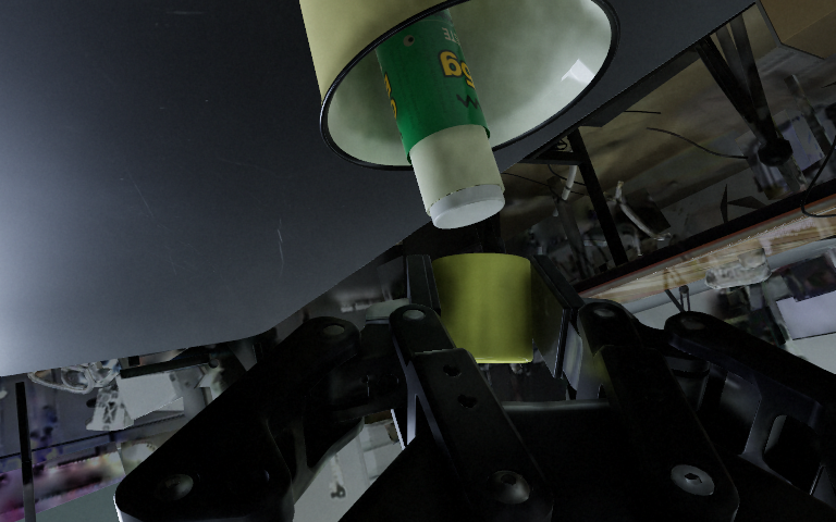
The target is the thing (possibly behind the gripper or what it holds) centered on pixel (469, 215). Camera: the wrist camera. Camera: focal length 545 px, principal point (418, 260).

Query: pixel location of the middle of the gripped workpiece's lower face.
(480, 263)

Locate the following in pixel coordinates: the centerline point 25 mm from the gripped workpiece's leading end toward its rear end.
(481, 345)

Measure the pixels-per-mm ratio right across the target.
3.0

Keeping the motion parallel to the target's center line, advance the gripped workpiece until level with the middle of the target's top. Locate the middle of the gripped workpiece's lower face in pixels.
(463, 208)

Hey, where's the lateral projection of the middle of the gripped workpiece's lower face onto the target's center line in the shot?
(486, 267)

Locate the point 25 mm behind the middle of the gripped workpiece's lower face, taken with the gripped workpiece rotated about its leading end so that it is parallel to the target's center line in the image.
(504, 342)

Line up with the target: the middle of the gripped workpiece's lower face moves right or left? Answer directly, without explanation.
Right

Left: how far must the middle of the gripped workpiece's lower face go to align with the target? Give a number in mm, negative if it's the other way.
-1.4

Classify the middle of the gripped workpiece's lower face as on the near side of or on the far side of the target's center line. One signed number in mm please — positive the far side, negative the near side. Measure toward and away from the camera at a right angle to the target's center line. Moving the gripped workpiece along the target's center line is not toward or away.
-9.4

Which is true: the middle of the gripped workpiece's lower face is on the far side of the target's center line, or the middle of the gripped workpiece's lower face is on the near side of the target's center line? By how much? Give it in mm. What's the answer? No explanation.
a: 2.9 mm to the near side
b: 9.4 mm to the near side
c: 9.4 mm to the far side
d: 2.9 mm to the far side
b

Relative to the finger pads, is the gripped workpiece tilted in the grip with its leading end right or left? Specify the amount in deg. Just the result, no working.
Right, 2 deg
